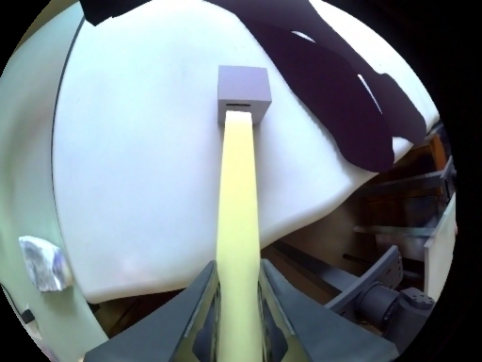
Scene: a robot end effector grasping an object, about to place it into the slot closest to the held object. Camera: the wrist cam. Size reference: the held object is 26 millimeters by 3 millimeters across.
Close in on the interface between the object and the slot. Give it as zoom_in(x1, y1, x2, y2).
zoom_in(180, 80, 290, 190)
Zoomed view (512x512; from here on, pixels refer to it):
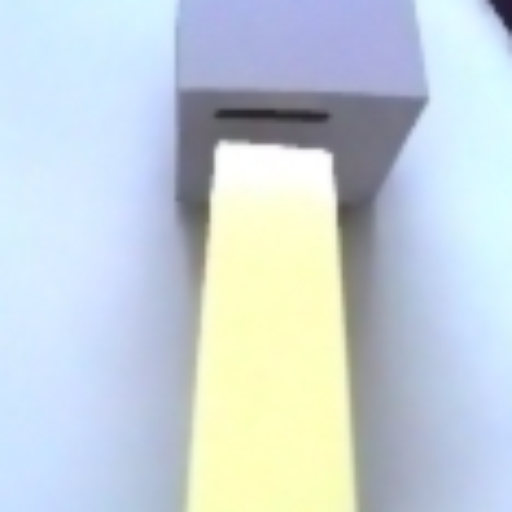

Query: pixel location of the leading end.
(274, 151)

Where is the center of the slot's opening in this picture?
(272, 115)

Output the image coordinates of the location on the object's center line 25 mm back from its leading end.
(273, 217)

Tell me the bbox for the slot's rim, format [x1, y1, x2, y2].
[213, 109, 331, 121]

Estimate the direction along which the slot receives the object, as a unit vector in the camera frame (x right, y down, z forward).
[-0.05, -0.99, 0.14]

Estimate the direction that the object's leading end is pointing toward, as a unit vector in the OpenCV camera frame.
[0.00, -0.82, 0.58]

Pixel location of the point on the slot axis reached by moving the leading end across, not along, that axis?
(275, 158)

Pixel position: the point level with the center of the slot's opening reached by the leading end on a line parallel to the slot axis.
(271, 107)

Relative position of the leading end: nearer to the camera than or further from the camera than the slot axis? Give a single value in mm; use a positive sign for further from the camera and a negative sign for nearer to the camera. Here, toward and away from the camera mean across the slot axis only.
-3.6

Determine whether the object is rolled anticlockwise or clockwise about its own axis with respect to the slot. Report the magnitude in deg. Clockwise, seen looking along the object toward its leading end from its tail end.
0°

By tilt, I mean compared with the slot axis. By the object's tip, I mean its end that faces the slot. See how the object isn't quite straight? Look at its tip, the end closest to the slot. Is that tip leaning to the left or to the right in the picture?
Right

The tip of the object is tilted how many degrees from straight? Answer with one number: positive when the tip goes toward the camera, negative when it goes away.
-27°

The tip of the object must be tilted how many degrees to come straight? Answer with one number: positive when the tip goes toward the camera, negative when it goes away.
+27°
